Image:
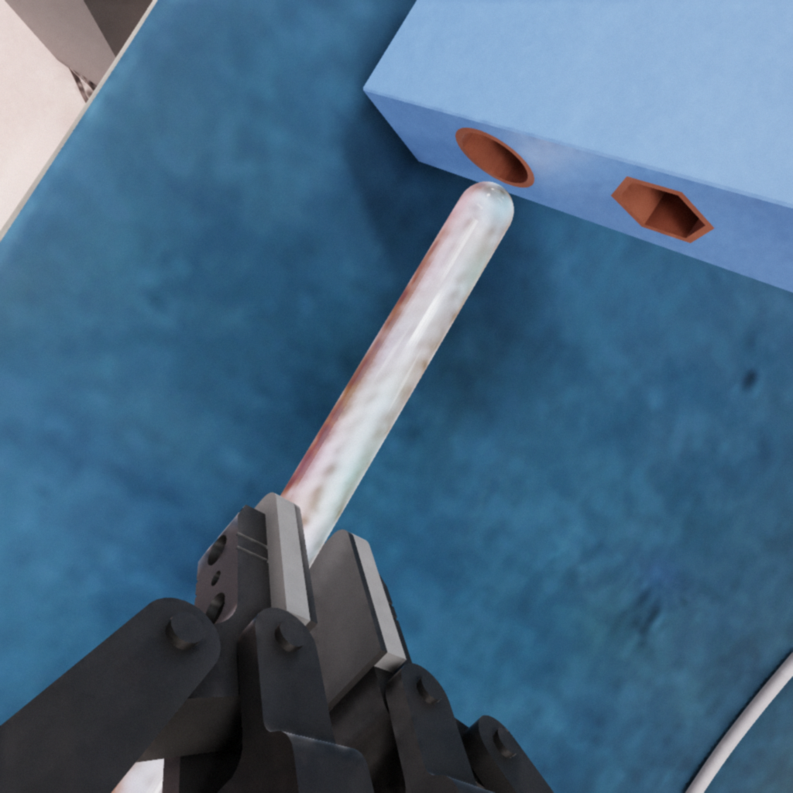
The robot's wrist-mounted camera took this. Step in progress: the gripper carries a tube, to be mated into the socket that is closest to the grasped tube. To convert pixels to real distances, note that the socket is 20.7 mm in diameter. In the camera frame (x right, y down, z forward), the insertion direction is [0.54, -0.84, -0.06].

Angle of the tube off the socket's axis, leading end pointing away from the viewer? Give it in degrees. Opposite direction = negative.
+11.5

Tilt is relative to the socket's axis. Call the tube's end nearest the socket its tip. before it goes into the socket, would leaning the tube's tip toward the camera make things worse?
no
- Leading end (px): (498, 188)
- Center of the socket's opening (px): (494, 158)
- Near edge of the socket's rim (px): (502, 145)
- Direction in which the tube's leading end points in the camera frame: [0.50, -0.85, 0.14]
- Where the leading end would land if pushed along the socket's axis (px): (510, 169)
